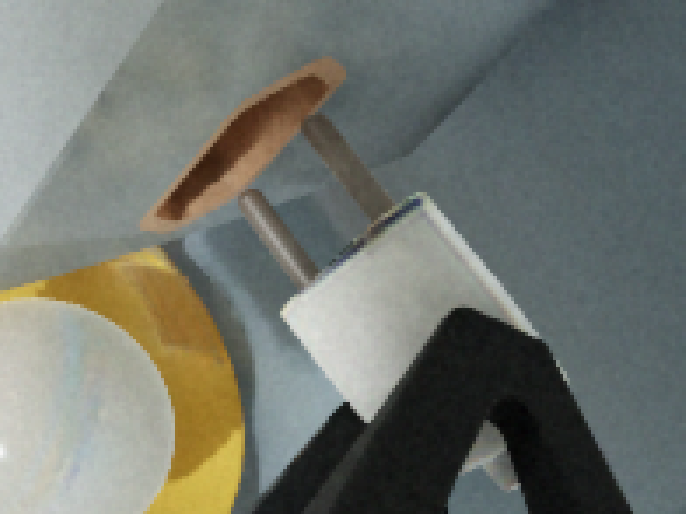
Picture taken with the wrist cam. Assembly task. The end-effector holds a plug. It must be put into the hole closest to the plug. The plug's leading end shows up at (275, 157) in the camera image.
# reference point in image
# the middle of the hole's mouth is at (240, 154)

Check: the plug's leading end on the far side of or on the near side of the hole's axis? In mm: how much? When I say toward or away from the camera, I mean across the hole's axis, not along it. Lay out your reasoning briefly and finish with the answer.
Leading end at (275, 157), hole at (240, 154)
Gap along the axis ≈ 2.0 mm
Pushed straight in, it lands at (268, 146)
Its miss has a component of 8.4 px to the far side
Scale that way ≈ 1.94 px/mm
Offset = 8.4 / 1.94 = 4.3 mm
Answer: far side, 4.3 mm

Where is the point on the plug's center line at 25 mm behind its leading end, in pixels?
(376, 288)

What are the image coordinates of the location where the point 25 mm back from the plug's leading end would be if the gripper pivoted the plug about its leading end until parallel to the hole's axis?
(369, 293)

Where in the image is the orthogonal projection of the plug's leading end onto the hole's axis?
(247, 165)

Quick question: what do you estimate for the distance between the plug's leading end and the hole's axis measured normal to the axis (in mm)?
6.0 mm
